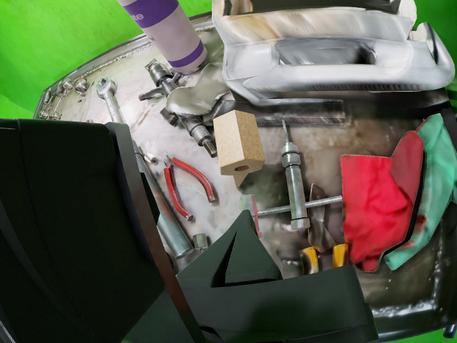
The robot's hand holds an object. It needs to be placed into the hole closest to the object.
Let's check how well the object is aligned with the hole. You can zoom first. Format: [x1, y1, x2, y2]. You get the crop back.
[180, 140, 280, 240]
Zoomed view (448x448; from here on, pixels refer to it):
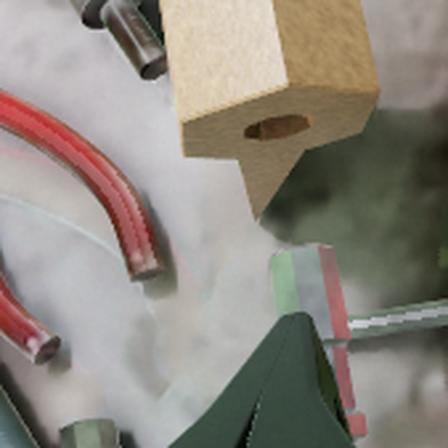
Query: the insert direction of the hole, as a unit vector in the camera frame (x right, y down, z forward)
[-0.15, -0.94, 0.31]
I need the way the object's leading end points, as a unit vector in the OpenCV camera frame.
[-0.14, -0.91, 0.38]
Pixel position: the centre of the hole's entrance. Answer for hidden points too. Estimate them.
x=278, y=127
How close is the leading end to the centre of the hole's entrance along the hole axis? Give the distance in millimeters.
24 mm
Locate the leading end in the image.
x=300, y=252
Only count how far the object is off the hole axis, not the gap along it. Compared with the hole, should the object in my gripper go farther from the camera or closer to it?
It should go farther from the camera.
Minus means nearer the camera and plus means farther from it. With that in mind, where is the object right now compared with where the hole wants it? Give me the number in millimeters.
-4 mm
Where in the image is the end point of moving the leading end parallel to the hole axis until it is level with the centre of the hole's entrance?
x=276, y=121
